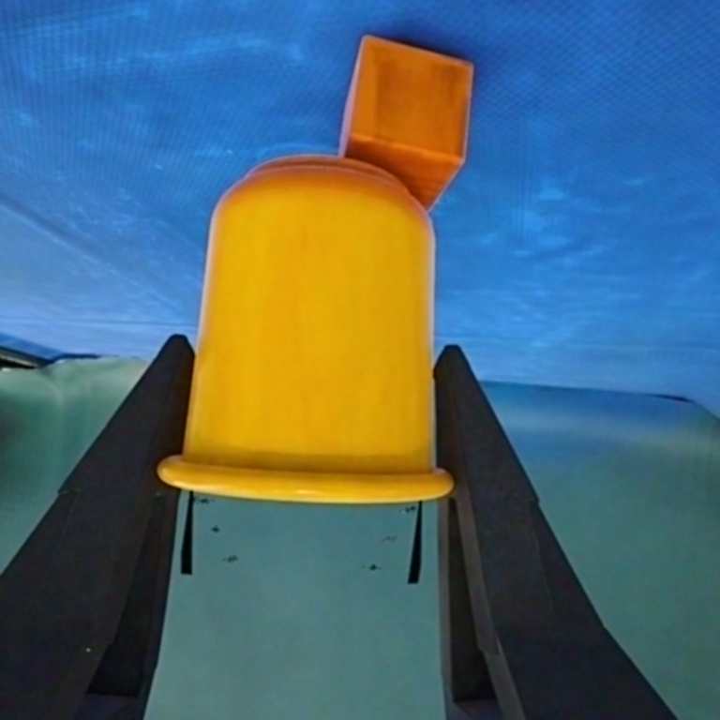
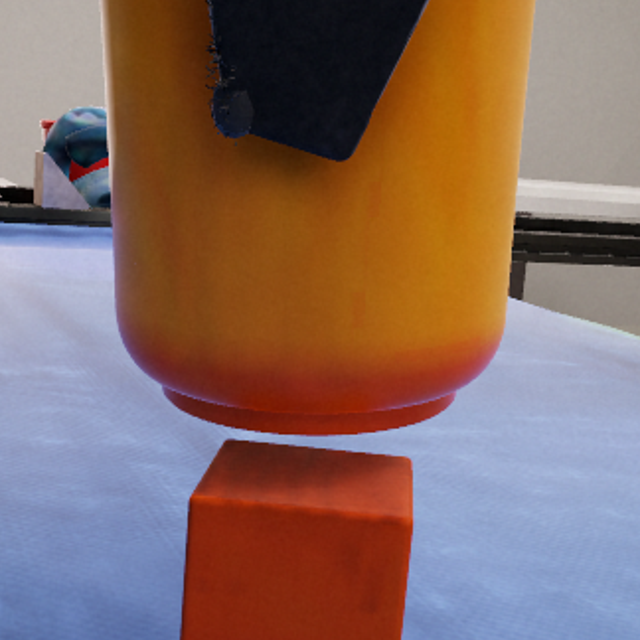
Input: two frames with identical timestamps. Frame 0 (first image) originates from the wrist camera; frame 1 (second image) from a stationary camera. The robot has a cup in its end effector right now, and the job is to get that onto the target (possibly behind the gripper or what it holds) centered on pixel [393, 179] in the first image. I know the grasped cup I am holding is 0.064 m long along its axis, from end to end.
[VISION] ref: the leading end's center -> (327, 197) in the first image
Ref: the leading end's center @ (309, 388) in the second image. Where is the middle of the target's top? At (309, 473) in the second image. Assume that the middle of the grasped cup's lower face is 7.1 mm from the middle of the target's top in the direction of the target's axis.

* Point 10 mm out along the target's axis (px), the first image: (389, 218)
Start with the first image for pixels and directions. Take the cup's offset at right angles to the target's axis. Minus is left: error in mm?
-14.6 mm
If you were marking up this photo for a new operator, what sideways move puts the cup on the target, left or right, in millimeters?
Right, 14.6 mm
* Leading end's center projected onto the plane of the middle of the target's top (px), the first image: (331, 170)
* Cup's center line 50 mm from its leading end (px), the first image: (312, 417)
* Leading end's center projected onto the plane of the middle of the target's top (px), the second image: (305, 440)
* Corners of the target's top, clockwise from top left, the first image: (348, 134), (466, 161), (429, 214), (331, 193)
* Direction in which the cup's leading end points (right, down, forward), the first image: [0.05, -0.99, 0.14]
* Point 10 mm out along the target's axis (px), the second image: (316, 391)
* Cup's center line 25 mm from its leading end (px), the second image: (313, 195)
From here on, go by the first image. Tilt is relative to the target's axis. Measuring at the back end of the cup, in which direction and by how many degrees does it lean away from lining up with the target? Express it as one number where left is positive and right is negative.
-4°
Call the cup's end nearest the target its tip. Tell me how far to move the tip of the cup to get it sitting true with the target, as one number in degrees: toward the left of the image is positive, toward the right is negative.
-4°
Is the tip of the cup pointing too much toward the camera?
Yes
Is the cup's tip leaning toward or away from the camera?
It's leaning toward the camera.
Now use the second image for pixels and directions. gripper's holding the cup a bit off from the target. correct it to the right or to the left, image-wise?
to the right
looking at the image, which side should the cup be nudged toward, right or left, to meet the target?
right
